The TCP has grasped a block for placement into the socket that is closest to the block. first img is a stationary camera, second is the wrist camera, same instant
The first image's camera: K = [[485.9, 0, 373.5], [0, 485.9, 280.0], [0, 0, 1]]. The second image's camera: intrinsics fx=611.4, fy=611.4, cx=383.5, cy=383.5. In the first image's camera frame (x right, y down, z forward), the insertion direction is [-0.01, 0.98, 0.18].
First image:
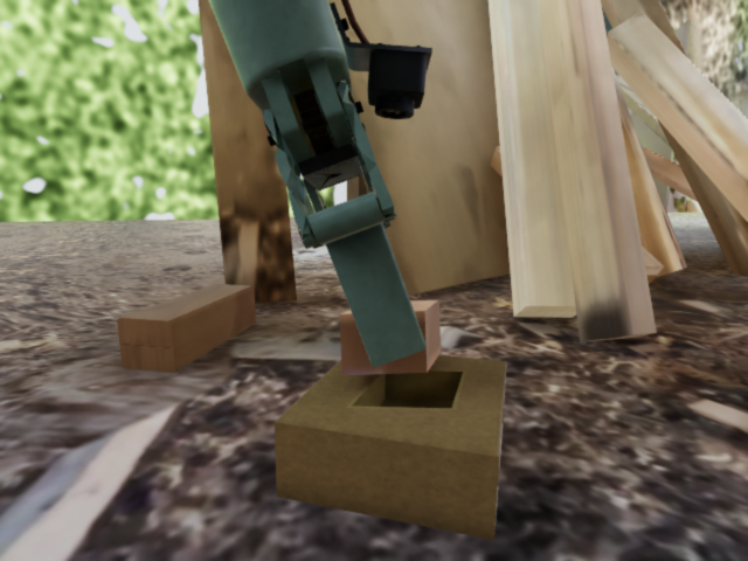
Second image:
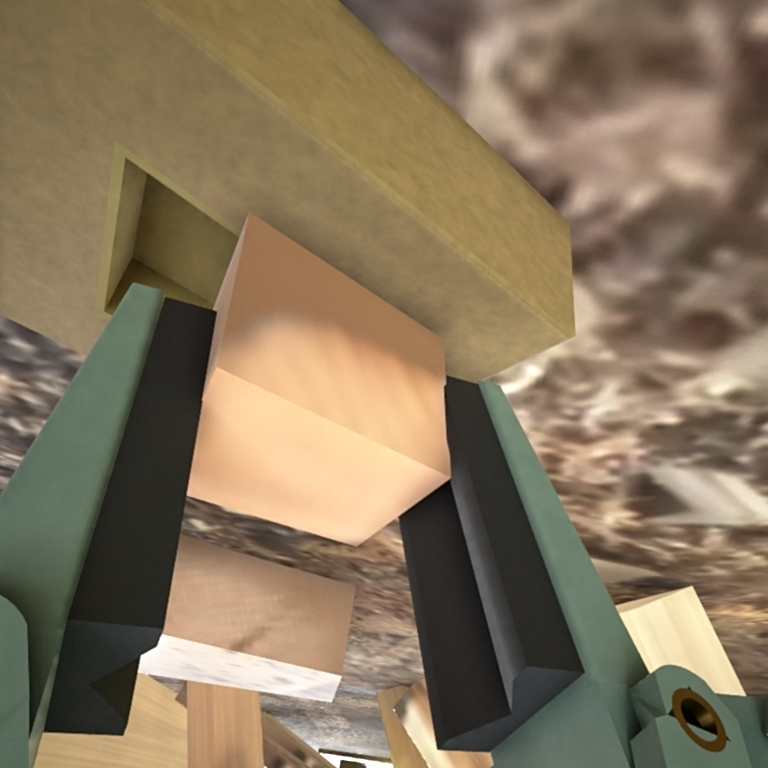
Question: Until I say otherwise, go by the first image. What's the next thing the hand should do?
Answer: Swing the block's rear end 3 degrees right and 6 degrees towards the camera, pivoting on its leading end. Move the block 7 mm right and 17 mm towards the camera. Then guide it straight in.
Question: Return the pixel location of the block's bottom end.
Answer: [395, 362]
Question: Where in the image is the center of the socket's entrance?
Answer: [412, 387]
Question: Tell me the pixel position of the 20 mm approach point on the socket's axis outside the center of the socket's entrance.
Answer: [413, 342]
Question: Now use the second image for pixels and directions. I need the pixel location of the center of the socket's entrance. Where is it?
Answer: [221, 308]
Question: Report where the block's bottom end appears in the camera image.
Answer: [317, 342]
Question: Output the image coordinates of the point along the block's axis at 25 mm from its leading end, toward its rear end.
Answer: [304, 473]
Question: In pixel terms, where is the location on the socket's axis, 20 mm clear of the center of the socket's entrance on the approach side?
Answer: [186, 402]
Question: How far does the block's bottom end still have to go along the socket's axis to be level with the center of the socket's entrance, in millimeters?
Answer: 5 mm
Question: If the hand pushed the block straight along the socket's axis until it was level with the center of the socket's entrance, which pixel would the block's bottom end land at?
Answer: [322, 322]
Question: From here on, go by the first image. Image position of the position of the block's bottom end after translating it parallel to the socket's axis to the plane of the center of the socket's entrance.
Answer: [395, 372]
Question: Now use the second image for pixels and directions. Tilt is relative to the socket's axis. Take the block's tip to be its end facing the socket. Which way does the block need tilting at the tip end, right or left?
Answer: Right
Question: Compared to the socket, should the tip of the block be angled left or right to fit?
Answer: Right.
